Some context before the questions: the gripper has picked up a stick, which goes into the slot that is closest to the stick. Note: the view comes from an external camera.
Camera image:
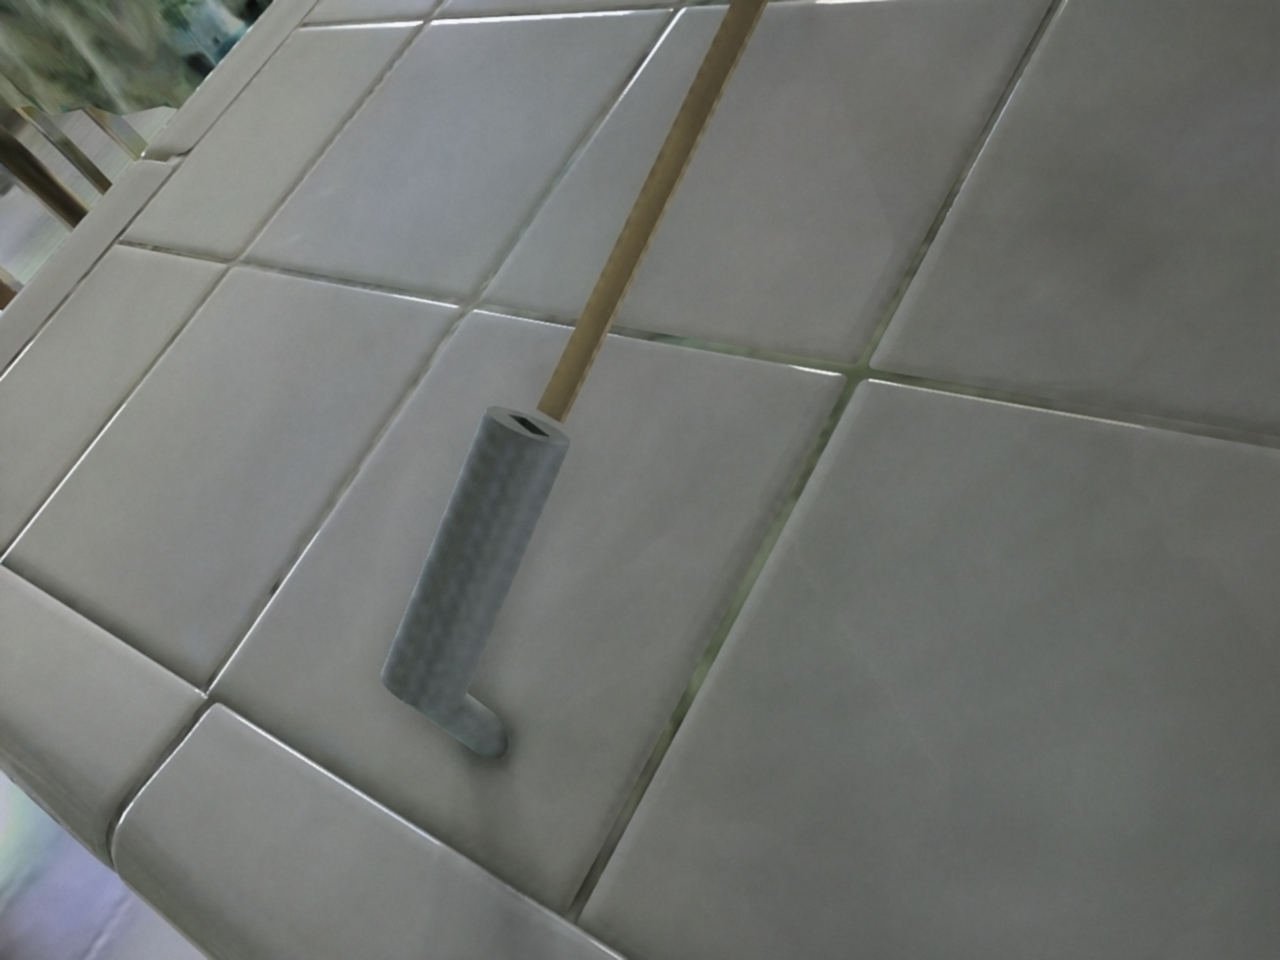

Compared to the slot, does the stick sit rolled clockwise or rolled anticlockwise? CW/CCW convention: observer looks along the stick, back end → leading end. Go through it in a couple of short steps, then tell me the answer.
Across its leading end, its midline runs from (537, 409) to (562, 423)
Matched to the slot, that would run from (540, 410) to (559, 422)
So it's rolled about 14° anticlockwise
Final answer: Anticlockwise
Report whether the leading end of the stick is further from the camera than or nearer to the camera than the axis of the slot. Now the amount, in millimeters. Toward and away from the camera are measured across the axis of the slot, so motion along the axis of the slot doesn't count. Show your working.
Leading end at (549, 416), slot at (528, 425)
Gap along the axis ≈ 3.3 mm
Pushed straight in, it lands at (542, 434)
Its miss has a component of 3.7 px nearer to the camera
Scale that way ≈ 1.39 px/mm
Offset = 3.7 / 1.39 = 2.7 mm
Final answer: Nearer, 2.7 mm
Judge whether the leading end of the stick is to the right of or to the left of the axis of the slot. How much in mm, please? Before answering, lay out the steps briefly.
Leading end at (549, 416), slot at (528, 425)
Gap along the axis ≈ 3.3 mm
Pushed straight in, it lands at (542, 434)
Its miss has a component of 16.2 px to the right
Scale that way ≈ 6.2 px/mm
Offset = 16.2 / 6.2 = 2.6 mm
Final answer: Right, 2.6 mm
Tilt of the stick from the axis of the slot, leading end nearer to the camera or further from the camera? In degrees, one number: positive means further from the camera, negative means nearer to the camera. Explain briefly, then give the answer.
If it were straight, the stick would be seen about 78° from end-on
It's seen about 84° from end-on
Its back end leans 84 - 78 = 6° further from the camera, so its leading end points nearer to the camera
Final answer: -6
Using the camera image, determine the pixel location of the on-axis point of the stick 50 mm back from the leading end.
(689, 127)
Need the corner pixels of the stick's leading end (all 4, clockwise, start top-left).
(535, 408), (540, 410), (564, 424), (559, 422)
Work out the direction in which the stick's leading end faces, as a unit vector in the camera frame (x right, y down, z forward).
[-0.44, 0.89, 0.12]
